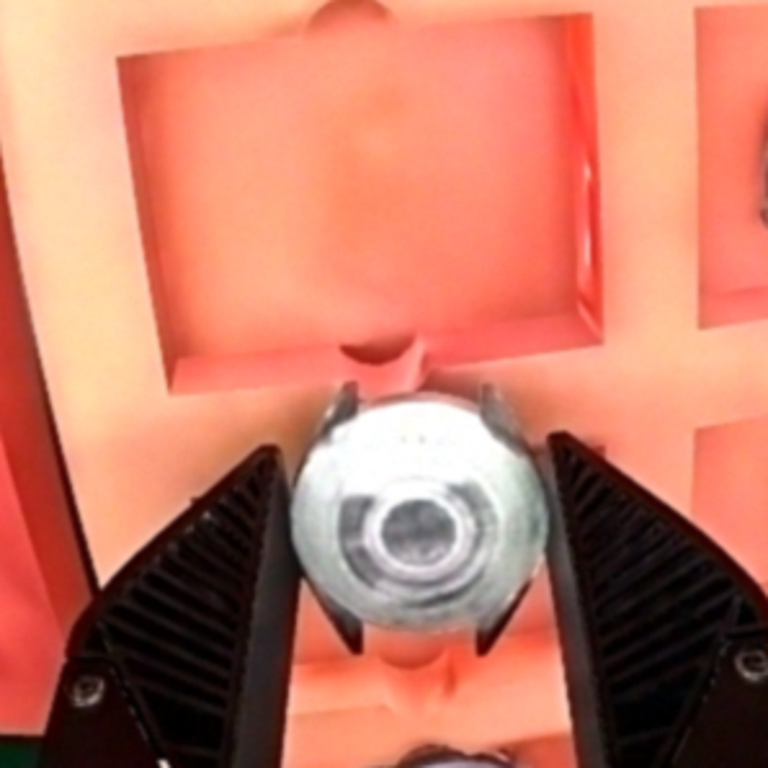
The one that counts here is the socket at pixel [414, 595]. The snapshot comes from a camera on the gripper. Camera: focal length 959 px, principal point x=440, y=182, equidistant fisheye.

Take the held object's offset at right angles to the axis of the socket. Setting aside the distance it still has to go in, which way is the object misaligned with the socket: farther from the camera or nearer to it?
Nearer

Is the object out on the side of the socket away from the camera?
No

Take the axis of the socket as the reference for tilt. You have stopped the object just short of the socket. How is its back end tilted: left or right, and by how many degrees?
Left, 7°

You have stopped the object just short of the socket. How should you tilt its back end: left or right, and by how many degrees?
Right, 7°

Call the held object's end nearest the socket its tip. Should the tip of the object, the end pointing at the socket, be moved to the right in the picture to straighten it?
No

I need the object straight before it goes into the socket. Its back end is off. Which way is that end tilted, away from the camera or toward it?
Toward the camera.

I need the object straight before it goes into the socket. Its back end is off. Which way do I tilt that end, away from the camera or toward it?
Away from the camera.

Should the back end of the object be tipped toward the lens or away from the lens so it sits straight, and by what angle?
Away from the lens, 12°
